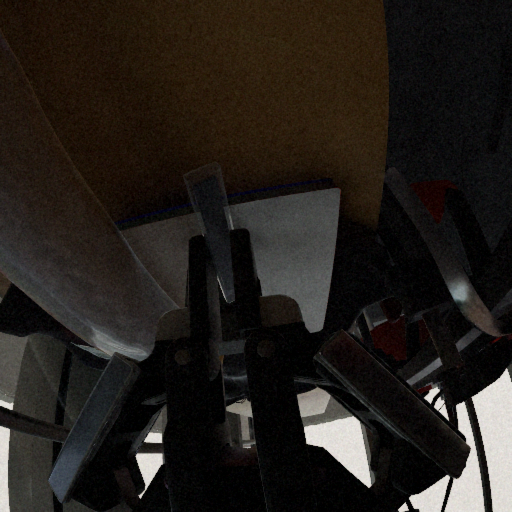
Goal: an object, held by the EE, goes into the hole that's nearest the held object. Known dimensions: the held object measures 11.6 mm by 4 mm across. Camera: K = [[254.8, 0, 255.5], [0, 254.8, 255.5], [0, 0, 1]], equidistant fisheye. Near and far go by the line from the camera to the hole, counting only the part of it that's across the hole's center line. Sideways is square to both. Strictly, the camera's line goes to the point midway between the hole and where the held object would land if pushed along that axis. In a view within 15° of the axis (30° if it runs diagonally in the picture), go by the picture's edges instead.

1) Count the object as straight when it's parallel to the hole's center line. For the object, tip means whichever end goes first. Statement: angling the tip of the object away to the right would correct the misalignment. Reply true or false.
true
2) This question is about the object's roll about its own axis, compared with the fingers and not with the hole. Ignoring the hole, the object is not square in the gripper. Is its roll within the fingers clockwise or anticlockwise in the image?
Anticlockwise
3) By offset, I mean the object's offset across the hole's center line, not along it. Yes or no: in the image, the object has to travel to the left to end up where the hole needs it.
Yes
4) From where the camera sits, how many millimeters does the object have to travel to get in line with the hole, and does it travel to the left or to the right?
6 mm, to the left
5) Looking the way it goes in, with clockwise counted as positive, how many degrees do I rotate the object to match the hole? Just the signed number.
+27
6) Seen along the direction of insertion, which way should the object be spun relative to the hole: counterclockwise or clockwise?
It should be spun clockwise.
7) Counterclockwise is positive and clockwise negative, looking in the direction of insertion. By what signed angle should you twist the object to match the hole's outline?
-27°
